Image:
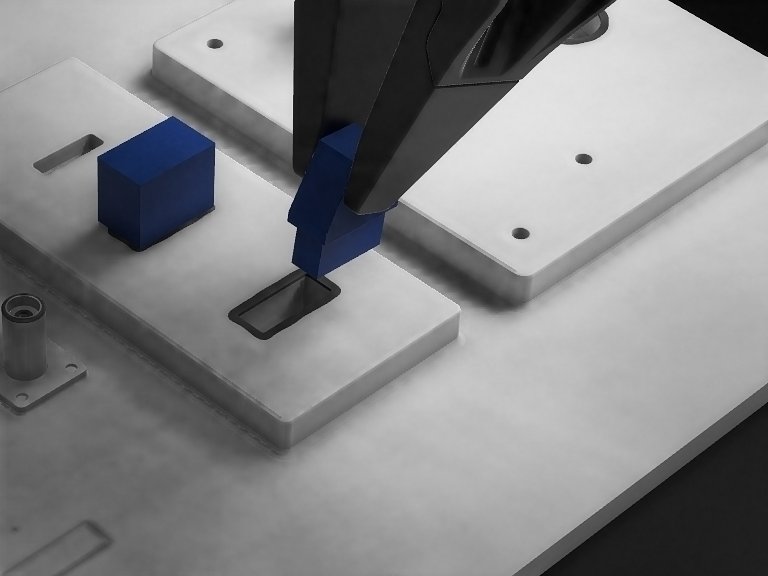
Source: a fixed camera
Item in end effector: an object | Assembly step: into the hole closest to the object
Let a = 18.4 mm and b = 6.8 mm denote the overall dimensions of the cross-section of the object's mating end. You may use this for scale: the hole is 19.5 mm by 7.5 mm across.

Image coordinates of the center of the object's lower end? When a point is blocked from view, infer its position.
(335, 253)
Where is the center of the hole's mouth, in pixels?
(285, 302)
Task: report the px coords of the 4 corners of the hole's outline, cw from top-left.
(236, 315), (306, 272), (333, 290), (263, 333)
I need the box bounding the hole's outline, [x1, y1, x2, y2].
[236, 272, 333, 333]
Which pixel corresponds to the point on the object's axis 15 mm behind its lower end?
(346, 191)
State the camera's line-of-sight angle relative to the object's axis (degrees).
53
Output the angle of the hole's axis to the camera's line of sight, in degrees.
50
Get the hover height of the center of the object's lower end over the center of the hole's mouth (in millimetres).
11.0
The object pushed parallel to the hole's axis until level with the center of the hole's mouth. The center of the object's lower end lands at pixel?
(333, 296)
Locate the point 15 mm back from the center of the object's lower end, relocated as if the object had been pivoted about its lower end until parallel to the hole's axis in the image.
(339, 192)
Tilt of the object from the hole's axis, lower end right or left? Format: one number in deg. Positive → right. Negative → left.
-5
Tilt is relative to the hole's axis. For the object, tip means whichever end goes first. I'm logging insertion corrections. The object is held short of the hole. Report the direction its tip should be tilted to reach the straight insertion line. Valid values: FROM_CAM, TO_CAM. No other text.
FROM_CAM
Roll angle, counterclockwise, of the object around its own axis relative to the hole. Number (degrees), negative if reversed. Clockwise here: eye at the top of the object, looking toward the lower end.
2
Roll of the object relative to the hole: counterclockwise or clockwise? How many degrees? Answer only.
2° counterclockwise
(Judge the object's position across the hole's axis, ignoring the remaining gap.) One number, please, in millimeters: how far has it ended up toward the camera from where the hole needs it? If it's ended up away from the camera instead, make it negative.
-2.7 mm
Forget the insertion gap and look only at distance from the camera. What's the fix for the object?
Move it toward the camera.
